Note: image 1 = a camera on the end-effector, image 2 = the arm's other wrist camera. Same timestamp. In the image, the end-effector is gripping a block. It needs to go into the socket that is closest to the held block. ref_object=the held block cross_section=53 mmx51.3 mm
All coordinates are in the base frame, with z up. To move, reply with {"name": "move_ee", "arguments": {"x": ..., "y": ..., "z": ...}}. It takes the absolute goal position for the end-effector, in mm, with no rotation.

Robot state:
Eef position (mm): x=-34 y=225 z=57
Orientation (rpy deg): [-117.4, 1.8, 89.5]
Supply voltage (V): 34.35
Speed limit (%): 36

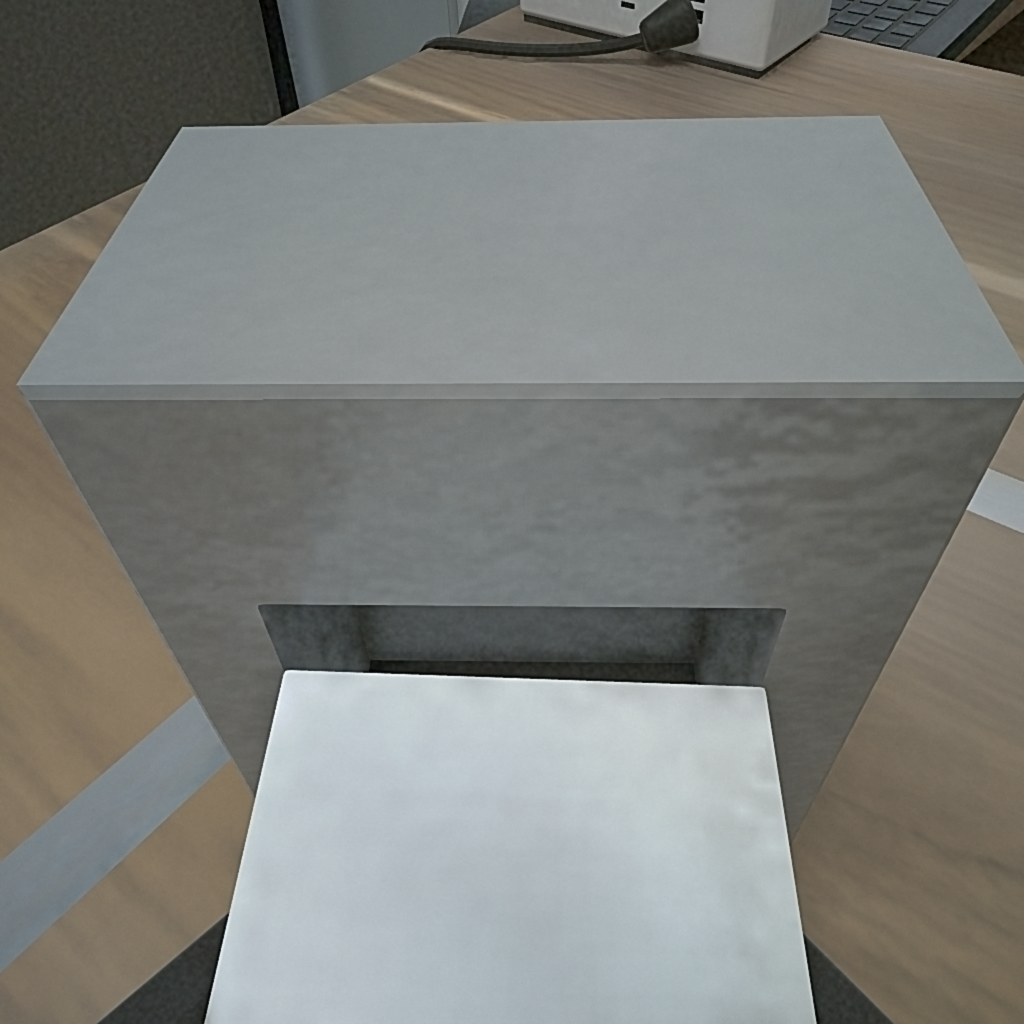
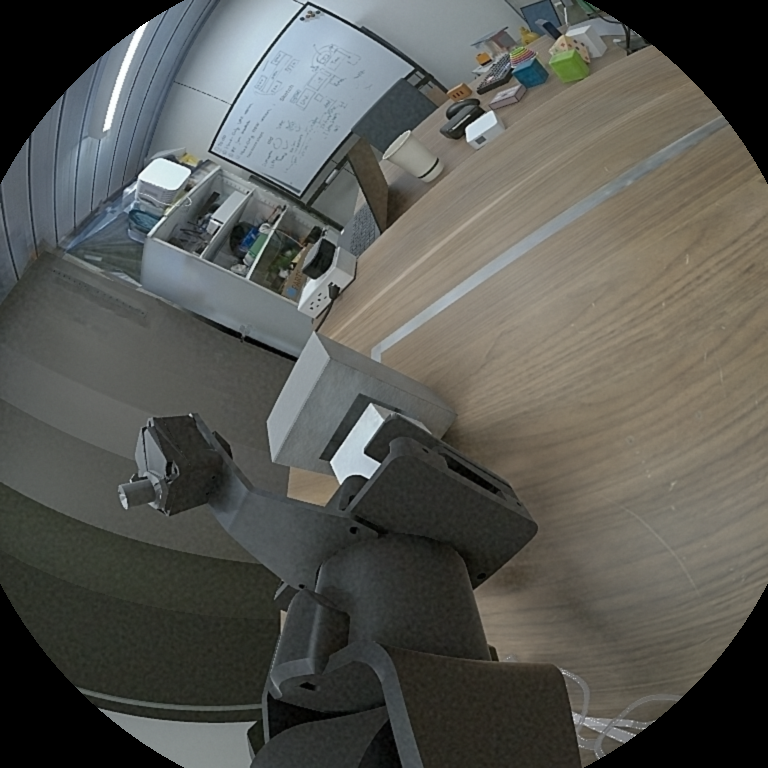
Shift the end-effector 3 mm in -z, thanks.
{"name": "move_ee", "arguments": {"x": -34, "y": 225, "z": 54}}
